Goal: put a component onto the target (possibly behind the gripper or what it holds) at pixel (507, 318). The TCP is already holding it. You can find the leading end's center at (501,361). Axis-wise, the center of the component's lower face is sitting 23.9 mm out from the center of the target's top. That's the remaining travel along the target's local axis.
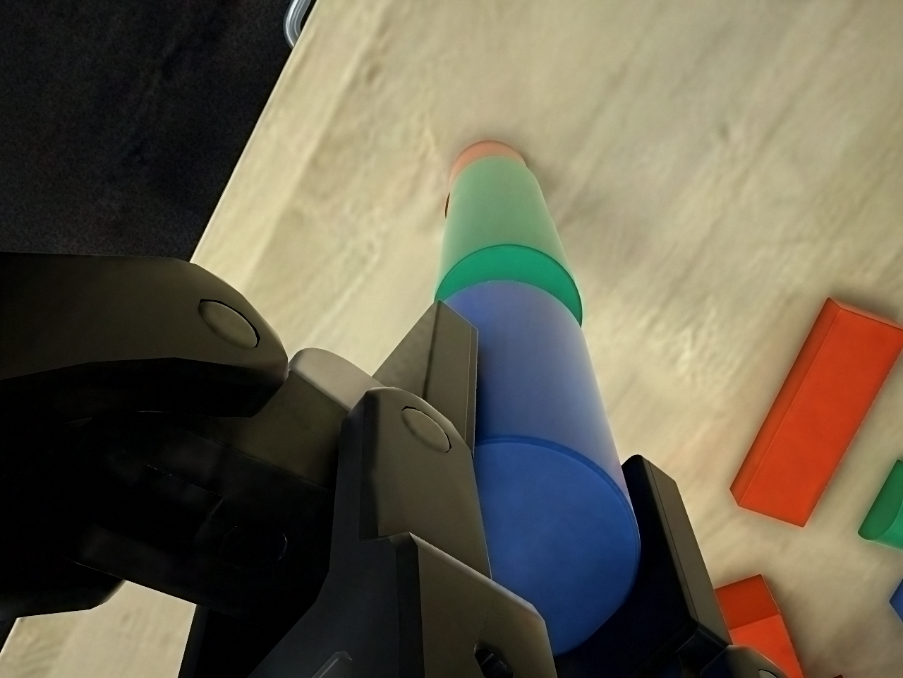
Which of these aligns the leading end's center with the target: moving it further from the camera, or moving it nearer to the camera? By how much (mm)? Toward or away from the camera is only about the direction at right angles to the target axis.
0.5 mm further
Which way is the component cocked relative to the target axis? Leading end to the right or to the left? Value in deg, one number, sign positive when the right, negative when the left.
1
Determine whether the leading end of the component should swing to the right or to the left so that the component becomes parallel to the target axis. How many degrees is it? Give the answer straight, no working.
1° left
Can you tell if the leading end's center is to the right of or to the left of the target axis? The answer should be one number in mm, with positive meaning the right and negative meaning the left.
-1.7
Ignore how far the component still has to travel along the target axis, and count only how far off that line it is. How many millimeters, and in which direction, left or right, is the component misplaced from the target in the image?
1.7 mm, left
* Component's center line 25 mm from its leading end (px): (503,424)
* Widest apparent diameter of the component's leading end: 172 px
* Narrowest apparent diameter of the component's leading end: 160 px
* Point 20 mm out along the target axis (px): (510,355)
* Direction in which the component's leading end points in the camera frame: [0.04, -0.34, 0.94]
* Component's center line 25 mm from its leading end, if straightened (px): (505,424)
